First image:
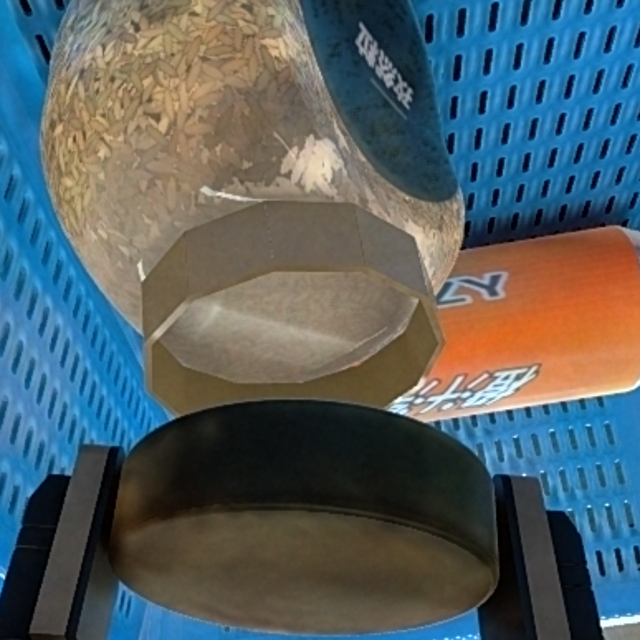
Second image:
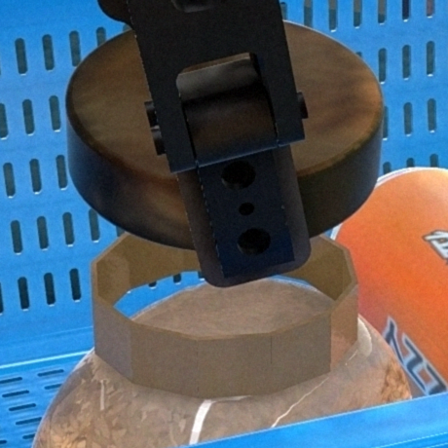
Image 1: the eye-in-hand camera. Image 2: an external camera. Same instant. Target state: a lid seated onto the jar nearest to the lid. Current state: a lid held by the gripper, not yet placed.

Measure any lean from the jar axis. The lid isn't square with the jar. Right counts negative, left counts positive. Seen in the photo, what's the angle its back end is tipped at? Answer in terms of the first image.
10°

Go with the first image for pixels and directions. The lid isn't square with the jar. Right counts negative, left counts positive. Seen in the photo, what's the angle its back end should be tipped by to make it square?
-10°

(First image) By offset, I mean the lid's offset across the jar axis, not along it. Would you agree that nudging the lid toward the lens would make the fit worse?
No

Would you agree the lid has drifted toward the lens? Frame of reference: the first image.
No

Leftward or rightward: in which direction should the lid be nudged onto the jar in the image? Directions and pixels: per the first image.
Rightward

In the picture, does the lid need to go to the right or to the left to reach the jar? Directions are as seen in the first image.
It needs to go to the right.

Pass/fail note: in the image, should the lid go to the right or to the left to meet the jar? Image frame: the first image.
To the right
